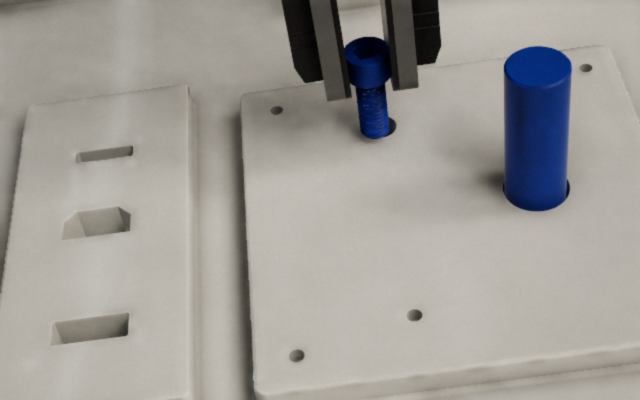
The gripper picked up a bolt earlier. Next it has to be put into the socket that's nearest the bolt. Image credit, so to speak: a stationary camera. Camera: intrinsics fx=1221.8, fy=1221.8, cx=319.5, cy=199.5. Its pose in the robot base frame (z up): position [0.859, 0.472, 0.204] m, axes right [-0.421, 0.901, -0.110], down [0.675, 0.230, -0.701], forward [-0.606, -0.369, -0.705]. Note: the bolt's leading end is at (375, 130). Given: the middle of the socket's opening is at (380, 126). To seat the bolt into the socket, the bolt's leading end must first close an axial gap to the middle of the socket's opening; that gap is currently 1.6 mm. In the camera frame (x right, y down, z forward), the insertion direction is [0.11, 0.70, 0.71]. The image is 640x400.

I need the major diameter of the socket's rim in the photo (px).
31

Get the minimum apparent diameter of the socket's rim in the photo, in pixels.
20

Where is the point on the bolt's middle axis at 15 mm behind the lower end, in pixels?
(370, 88)

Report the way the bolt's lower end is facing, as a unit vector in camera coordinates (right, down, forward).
[0.11, 0.71, 0.70]

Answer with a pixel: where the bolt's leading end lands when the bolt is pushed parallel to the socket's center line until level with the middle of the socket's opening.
(375, 134)

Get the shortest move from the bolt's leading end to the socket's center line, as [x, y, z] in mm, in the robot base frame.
[-3.5, 0.0, 0.0]

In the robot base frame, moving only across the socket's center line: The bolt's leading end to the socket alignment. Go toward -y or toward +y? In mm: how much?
0 mm

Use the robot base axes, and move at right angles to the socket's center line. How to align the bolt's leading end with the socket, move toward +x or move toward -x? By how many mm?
4 mm -x

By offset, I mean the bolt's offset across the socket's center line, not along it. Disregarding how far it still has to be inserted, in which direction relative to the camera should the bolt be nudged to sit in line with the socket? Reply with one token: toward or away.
away

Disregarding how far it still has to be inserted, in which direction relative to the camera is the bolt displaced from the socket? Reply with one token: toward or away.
toward

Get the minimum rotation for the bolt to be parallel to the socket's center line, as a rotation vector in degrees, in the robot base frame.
[0, 0, 0]

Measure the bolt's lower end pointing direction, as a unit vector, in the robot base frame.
[0.01, 0.01, -1.00]
